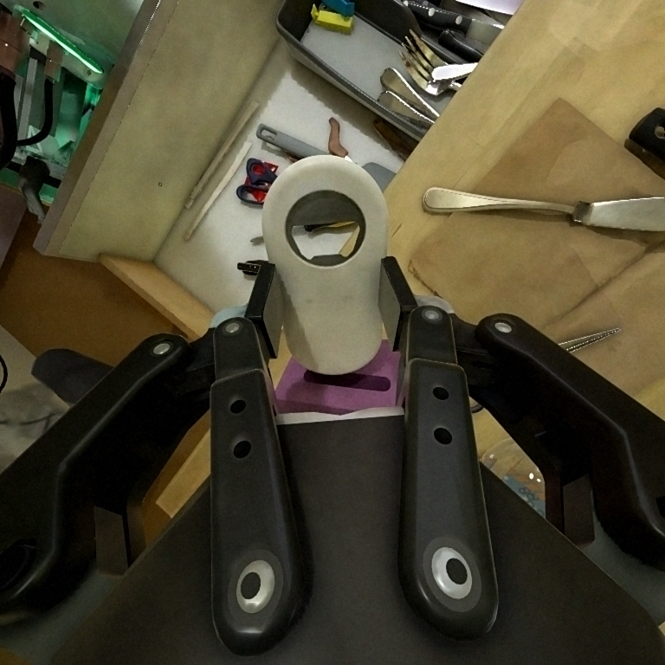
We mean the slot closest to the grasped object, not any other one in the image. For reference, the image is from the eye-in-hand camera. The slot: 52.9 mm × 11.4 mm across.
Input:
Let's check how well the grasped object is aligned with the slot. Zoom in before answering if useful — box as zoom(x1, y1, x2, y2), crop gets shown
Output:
zoom(100, 90, 510, 500)
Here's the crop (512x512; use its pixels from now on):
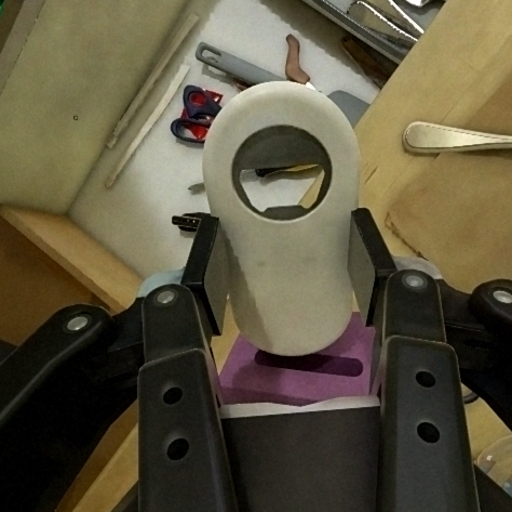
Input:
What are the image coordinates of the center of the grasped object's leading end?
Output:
(295, 352)
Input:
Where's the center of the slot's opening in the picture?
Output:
(307, 361)
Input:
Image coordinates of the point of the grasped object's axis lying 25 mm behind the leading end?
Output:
(292, 310)
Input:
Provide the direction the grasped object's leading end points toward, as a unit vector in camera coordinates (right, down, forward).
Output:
[0.07, 0.80, 0.59]
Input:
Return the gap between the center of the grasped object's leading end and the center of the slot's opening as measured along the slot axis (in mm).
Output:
7
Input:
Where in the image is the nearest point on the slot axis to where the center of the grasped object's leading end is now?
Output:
(306, 352)
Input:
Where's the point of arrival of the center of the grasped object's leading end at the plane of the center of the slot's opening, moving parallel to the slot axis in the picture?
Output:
(296, 362)
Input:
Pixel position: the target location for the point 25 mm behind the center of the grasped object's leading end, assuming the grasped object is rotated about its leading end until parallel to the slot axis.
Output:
(291, 312)
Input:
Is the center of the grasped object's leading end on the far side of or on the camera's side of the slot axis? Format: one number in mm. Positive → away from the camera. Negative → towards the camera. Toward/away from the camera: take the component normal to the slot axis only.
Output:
0
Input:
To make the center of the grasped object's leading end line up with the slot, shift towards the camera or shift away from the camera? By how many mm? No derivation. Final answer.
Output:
0 mm
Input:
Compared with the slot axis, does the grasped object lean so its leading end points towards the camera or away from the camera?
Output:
Towards
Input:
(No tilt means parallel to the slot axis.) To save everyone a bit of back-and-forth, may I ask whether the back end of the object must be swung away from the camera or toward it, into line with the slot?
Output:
Toward
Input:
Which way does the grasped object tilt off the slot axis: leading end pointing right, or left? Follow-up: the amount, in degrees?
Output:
1° left
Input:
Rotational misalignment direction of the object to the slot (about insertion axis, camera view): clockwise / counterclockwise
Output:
counterclockwise
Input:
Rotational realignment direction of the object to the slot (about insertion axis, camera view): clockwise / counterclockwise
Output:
clockwise
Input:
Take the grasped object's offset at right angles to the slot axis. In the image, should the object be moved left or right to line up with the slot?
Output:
Right
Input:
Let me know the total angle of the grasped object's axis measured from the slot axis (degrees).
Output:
2
